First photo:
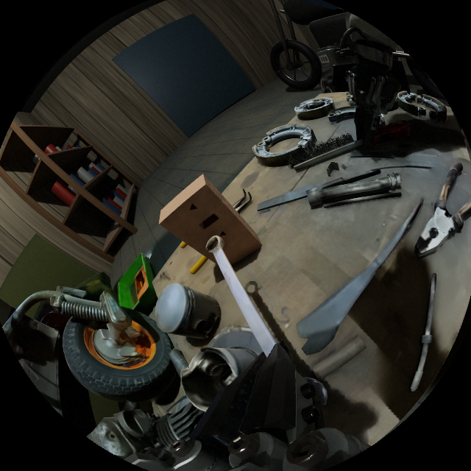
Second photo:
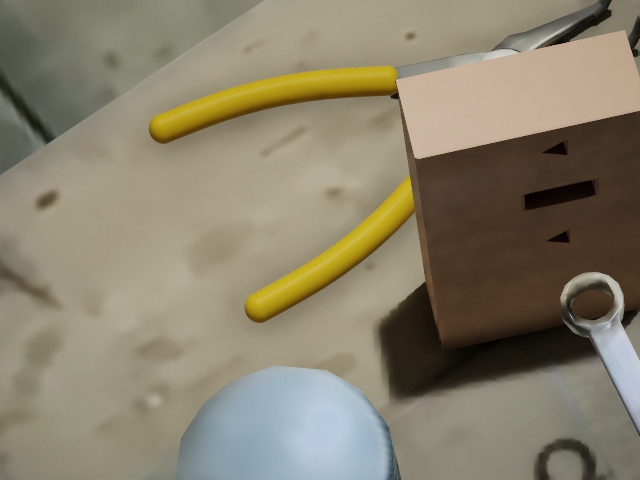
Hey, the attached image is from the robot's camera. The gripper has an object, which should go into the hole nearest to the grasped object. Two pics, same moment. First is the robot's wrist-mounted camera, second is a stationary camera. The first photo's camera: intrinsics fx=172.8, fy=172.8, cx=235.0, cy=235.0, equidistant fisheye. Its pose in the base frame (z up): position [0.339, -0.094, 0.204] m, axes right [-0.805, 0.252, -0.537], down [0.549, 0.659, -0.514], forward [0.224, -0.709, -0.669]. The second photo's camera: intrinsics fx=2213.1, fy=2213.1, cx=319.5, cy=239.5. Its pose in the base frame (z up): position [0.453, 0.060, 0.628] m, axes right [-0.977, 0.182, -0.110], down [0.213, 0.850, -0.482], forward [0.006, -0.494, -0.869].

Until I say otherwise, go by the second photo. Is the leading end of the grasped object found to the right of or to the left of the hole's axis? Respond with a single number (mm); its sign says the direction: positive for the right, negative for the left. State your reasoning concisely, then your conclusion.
Leading end at (579, 279), hole at (560, 195)
Gap along the axis ≈ 26.1 mm
Pushed straight in, it lands at (556, 196)
Its miss has a component of 3.9 px to the left
Scale that way ≈ 3.75 px/mm
Offset = 3.9 / 3.75 = 1.0 mm
So: -1.0
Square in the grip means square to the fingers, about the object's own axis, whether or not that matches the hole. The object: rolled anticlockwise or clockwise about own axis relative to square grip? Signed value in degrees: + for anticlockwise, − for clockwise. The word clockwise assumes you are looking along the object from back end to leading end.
1
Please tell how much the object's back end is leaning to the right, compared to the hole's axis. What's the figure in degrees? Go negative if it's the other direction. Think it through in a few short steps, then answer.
Leading end at (579, 279)
30 mm back along its center line: (627, 373)
If it were straight, that would be at (607, 380)
The difference has a component of 21.1 px to the right
At about 3.94 px/mm, that's 21.1 / 3.94 = 5.4 mm
Its back end leans asin(5.4 / 30) = 10° that way, so its leading end points to the left
So: 10
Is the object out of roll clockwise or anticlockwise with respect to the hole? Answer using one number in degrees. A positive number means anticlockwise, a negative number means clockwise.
4
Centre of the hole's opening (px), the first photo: (209, 221)
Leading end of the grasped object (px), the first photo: (212, 239)
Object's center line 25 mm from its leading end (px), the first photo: (221, 257)
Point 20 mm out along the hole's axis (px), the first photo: (212, 234)
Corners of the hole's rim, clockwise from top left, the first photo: (198, 224), (213, 213), (219, 218), (204, 229)
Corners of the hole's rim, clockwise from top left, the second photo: (524, 194), (595, 179), (595, 195), (525, 210)
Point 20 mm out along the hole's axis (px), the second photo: (578, 258)
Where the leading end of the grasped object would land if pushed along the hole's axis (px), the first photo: (208, 222)
